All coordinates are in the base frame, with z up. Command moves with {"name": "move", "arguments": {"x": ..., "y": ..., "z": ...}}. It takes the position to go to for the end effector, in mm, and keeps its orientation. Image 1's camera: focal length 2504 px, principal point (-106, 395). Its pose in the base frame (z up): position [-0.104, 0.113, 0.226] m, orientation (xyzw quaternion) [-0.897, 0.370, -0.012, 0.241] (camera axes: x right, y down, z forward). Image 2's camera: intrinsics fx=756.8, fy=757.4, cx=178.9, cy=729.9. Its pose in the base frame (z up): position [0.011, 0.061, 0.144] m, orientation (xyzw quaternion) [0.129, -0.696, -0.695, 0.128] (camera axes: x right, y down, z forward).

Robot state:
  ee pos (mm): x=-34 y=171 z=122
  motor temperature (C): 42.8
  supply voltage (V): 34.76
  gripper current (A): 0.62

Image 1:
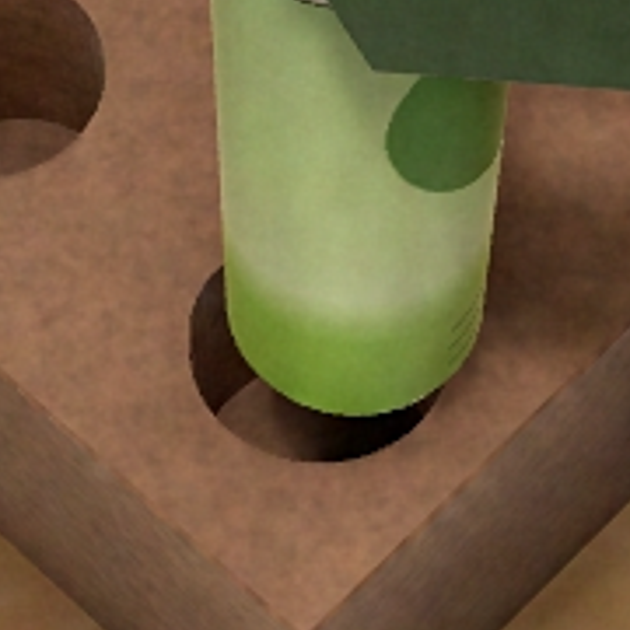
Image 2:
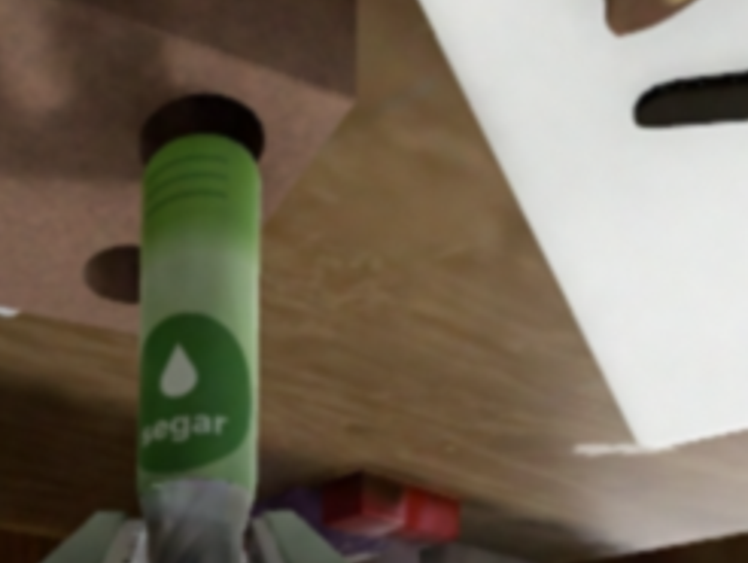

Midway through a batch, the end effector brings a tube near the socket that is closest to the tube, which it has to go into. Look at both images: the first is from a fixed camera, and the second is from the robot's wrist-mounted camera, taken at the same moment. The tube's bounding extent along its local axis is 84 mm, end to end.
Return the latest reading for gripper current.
0.62 A
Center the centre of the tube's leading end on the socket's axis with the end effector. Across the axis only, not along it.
{"name": "move", "arguments": {"x": -35, "y": 174, "z": 122}}
